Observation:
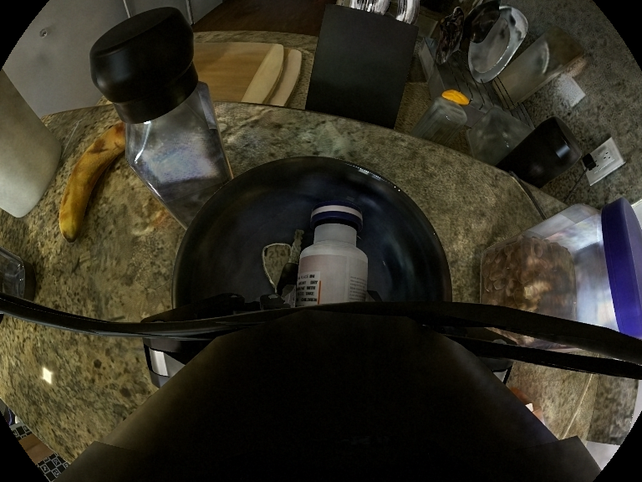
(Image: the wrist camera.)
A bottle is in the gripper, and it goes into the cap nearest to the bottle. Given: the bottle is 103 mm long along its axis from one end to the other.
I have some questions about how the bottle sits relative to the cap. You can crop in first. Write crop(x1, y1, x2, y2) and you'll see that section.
crop(280, 200, 400, 320)
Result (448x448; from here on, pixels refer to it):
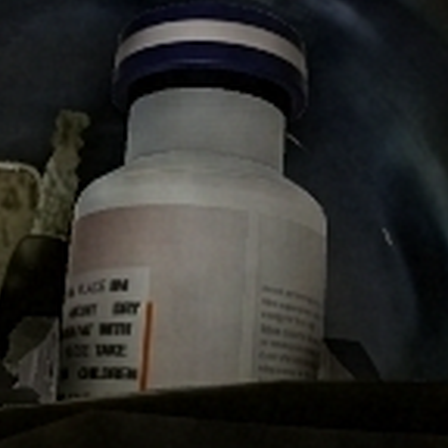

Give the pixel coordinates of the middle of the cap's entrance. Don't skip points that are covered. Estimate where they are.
(208, 103)

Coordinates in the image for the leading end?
(207, 118)

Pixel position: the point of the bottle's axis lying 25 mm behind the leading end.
(199, 238)

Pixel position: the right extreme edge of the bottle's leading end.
(284, 123)

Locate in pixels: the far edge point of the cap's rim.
(207, 134)

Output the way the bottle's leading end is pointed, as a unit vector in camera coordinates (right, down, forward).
[0.08, -0.94, 0.32]

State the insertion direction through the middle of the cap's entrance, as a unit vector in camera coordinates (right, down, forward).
[0.08, -0.94, 0.33]

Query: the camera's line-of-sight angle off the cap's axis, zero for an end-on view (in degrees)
68

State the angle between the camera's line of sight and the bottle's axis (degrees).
69

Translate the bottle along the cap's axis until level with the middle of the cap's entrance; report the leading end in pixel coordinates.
(207, 106)

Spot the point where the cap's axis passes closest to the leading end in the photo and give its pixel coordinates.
(208, 115)
